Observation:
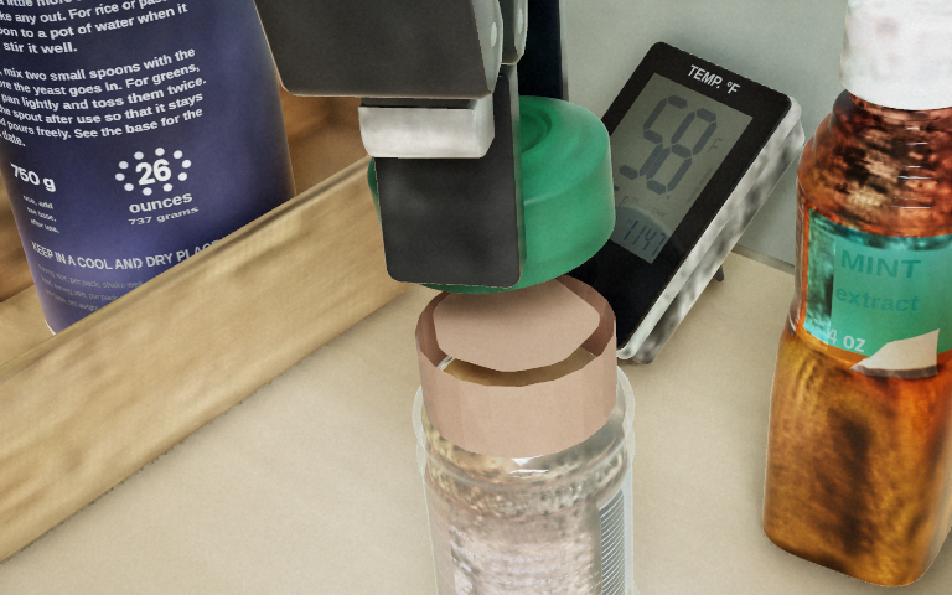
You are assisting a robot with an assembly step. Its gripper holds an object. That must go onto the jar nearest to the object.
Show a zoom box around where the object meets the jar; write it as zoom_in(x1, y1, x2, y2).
zoom_in(350, 80, 720, 450)
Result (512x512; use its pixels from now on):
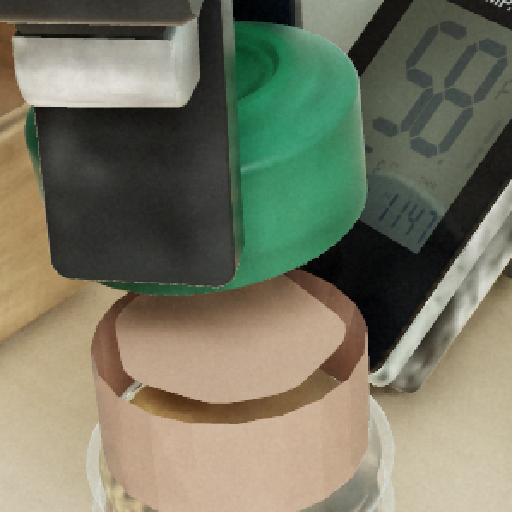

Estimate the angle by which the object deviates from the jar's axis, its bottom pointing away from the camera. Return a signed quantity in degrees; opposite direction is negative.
-1.8

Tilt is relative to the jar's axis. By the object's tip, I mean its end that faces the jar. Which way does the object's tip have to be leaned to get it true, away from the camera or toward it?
Away

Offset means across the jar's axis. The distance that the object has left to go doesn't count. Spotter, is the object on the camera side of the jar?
No

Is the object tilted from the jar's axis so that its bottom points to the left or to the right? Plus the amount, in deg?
right, 4.9 degrees

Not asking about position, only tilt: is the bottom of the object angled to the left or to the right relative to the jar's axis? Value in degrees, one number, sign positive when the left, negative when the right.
-4.9
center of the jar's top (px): (226, 330)
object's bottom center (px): (208, 207)
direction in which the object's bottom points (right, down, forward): [0.16, 0.83, 0.54]
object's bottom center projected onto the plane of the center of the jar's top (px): (216, 304)
